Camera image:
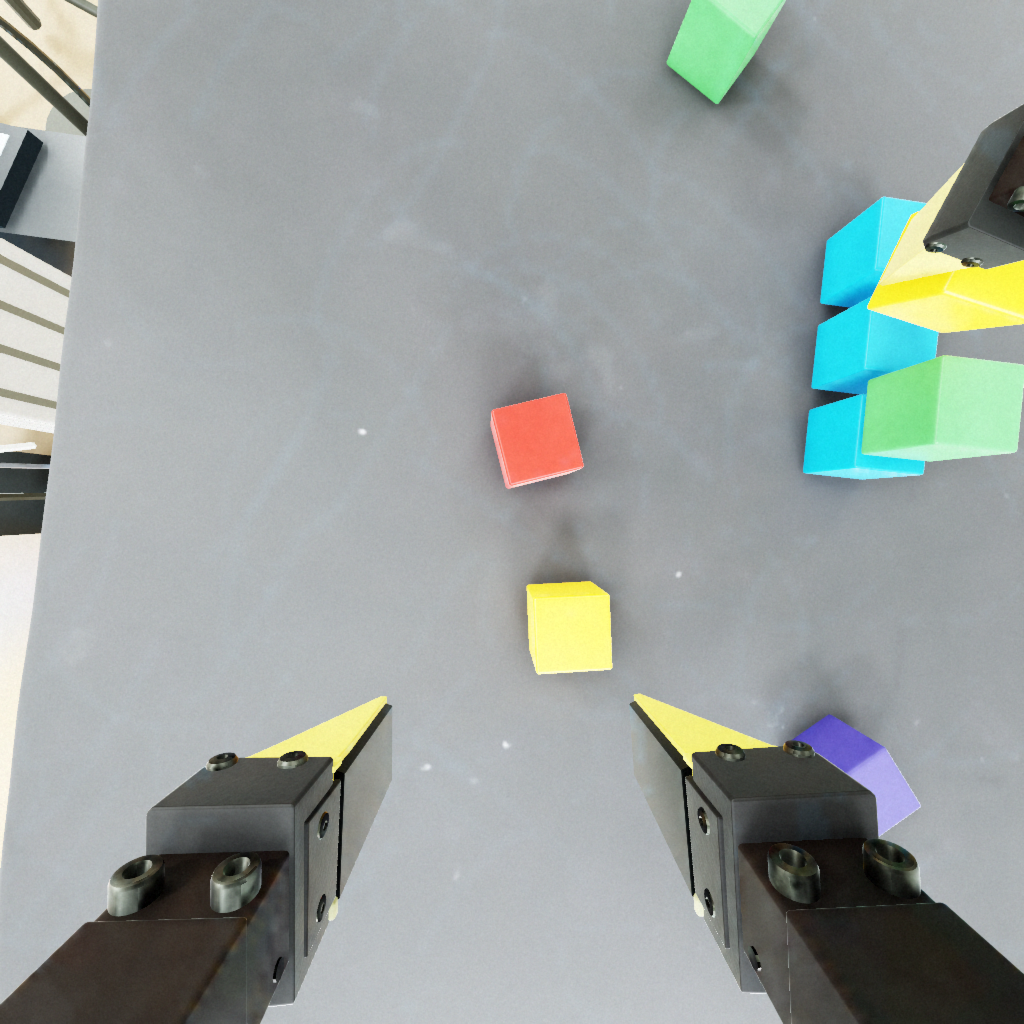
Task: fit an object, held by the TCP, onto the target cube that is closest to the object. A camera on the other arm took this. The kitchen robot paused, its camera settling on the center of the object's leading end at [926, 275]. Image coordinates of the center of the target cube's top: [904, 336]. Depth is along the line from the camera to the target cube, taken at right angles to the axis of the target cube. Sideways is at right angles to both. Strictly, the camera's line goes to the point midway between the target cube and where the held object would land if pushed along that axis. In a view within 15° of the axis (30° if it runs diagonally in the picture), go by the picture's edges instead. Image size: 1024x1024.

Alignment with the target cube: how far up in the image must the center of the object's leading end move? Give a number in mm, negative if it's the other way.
-16.7

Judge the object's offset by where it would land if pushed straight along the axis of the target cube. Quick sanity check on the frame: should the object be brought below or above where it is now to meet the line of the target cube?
Below

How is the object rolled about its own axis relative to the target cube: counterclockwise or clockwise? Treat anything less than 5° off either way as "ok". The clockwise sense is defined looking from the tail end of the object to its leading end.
Clockwise

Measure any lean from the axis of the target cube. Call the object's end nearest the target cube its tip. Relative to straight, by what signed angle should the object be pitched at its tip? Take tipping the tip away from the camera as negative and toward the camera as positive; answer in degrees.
+11°

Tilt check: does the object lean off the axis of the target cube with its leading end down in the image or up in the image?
Up

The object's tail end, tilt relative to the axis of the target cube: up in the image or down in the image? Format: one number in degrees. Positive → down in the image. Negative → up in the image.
+13

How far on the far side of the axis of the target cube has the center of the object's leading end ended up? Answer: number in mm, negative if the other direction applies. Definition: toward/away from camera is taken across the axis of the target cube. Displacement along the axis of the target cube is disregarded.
-11.9

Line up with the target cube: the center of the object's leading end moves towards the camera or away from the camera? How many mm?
Away, 11.9 mm
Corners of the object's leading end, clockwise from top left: [909, 213], [991, 240], [942, 334], [864, 309]
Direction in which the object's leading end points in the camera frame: [0.02, -0.29, 0.96]
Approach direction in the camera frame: [-0.06, -0.01, 1.00]
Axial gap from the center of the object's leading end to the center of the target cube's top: 25.6 mm
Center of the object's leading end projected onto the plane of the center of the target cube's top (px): [862, 309]
